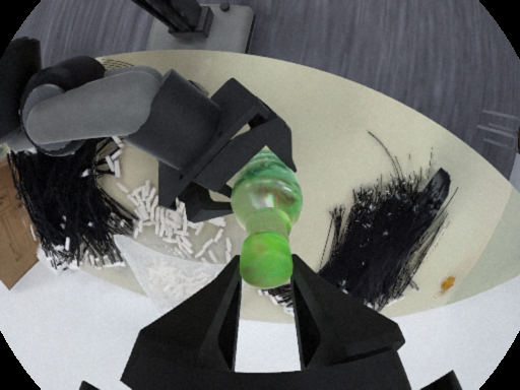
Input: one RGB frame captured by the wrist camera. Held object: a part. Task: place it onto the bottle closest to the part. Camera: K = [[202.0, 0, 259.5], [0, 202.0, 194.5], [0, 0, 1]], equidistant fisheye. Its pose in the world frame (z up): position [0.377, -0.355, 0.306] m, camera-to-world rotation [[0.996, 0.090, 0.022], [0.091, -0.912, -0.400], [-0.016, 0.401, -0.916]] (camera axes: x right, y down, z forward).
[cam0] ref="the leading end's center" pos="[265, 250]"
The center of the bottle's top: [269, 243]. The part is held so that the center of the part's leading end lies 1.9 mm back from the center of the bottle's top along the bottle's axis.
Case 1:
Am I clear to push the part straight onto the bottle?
Not yet. Move the part 2.5 mm right and 3.7 mm towards the camera. Then slide it straight on.

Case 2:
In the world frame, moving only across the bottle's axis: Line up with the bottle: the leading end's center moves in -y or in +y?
+y

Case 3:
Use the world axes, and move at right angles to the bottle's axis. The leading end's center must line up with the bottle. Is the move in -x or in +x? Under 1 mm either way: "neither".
+x

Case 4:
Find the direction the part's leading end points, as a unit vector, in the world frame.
[-0.02, 0.00, -1.00]

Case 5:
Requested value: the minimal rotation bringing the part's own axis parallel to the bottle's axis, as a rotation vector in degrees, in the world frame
[0, -1, 0]

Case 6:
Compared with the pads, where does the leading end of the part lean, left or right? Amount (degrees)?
0°

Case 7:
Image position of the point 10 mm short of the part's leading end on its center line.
[265, 261]

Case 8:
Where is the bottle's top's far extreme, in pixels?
[269, 258]

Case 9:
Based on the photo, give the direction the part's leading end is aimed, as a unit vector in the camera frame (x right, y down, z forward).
[0.00, -0.40, 0.92]

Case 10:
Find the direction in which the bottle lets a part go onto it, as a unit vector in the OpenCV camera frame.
[0.02, -0.40, 0.92]

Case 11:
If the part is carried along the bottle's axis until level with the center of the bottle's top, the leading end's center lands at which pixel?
[265, 248]
